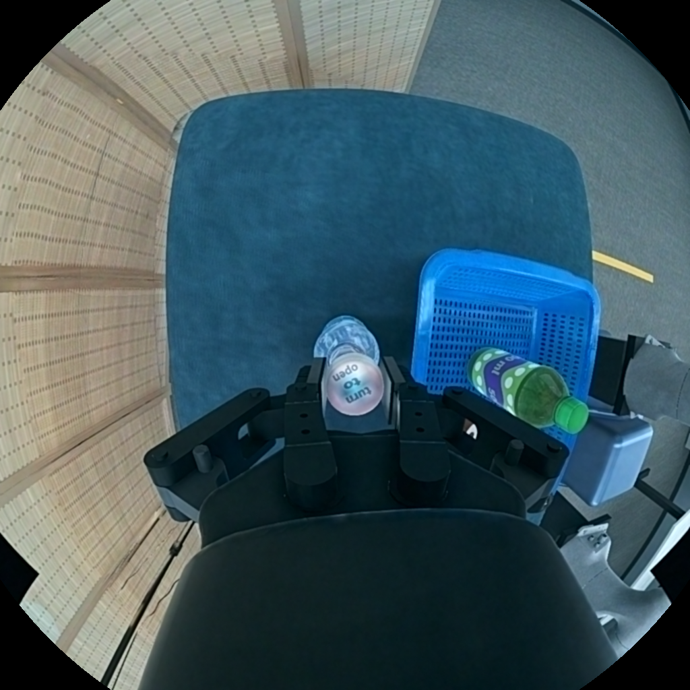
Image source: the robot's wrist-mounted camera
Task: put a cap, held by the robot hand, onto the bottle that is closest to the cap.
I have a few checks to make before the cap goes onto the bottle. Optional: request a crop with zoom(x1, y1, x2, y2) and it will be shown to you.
zoom(280, 320, 410, 450)
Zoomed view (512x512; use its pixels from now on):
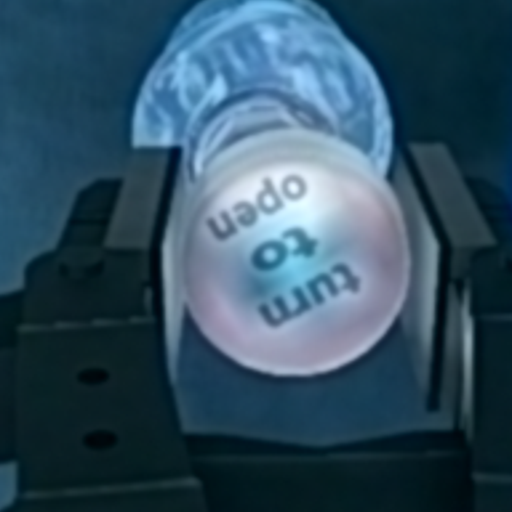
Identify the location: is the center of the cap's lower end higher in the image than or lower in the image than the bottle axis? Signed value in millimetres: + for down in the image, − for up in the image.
-7.5
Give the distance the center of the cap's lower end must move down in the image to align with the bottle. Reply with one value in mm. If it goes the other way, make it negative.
7.5
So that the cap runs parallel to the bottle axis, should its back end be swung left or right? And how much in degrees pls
right, 0.2°
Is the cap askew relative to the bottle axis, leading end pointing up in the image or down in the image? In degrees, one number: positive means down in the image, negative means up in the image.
1.8
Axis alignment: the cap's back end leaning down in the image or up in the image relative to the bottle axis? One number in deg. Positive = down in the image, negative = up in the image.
-1.8
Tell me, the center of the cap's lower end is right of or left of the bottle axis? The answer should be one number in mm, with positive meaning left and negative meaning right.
-2.2
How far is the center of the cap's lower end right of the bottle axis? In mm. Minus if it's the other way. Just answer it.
2.2
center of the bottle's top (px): (265, 181)
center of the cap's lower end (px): (290, 236)
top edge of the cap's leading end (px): (290, 127)
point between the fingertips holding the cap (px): (290, 227)
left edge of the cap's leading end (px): (178, 237)
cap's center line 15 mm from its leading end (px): (294, 266)
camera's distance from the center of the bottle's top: 22.2 cm
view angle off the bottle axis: 13.5°
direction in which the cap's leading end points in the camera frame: [-0.01, -0.13, 0.99]
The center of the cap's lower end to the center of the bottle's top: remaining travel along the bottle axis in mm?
Hard to tell when looking along the axis: about 44 to 67 mm. A side view would help.
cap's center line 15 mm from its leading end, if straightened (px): (294, 270)
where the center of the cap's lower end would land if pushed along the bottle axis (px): (277, 144)
